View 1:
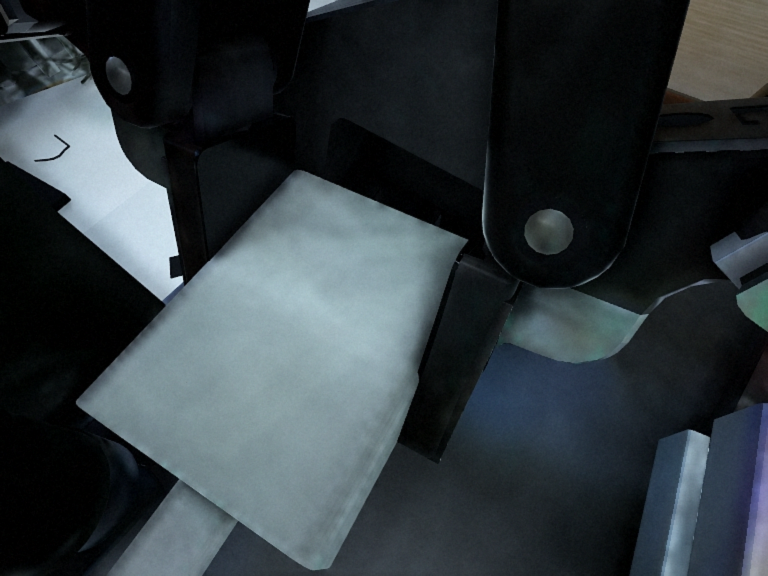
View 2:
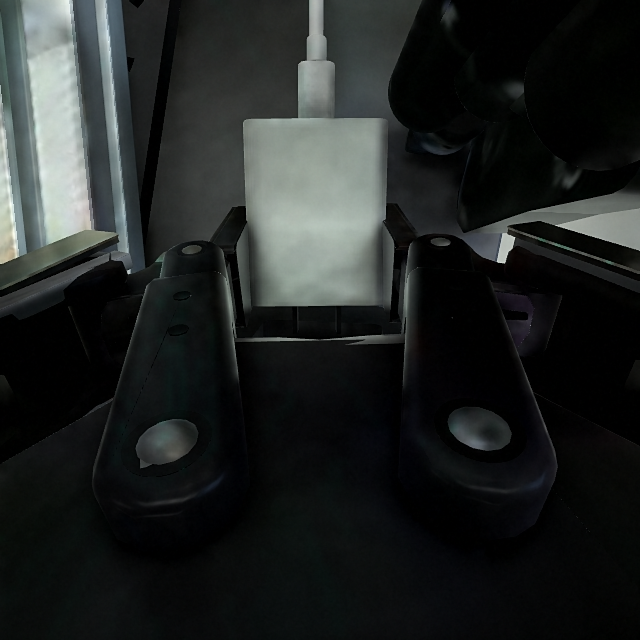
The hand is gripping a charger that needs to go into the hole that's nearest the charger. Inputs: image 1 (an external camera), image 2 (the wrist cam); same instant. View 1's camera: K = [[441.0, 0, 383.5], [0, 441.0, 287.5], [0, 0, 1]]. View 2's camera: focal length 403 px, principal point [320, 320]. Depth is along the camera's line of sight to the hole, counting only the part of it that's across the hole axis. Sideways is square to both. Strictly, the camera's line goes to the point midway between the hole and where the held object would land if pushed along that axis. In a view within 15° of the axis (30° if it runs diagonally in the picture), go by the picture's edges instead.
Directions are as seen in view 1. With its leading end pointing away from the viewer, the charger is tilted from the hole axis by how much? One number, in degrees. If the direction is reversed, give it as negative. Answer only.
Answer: -11
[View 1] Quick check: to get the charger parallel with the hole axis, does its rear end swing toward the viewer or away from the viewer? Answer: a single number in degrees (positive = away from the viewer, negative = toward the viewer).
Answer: -11
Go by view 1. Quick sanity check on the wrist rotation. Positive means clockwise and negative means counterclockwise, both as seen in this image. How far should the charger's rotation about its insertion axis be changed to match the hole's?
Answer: 8°
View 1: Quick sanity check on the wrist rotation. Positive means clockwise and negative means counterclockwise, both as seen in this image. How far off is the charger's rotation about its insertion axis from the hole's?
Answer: -8°
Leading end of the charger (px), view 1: [407, 208]
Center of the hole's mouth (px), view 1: [407, 206]
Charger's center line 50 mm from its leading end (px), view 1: [237, 447]
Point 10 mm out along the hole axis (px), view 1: [382, 234]
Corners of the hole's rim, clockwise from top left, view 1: [332, 111], [522, 211], [474, 289], [320, 201]
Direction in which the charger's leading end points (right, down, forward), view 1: [0.49, -0.74, 0.45]
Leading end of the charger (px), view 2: [317, 332]
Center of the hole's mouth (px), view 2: [318, 334]
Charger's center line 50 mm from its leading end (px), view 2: [315, 153]
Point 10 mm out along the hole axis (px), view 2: [317, 303]
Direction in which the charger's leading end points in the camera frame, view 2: [0.01, 0.99, 0.16]
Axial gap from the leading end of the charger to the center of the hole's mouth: 1.0 mm
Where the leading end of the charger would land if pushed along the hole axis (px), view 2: [317, 335]
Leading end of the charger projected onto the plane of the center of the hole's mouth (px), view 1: [409, 205]
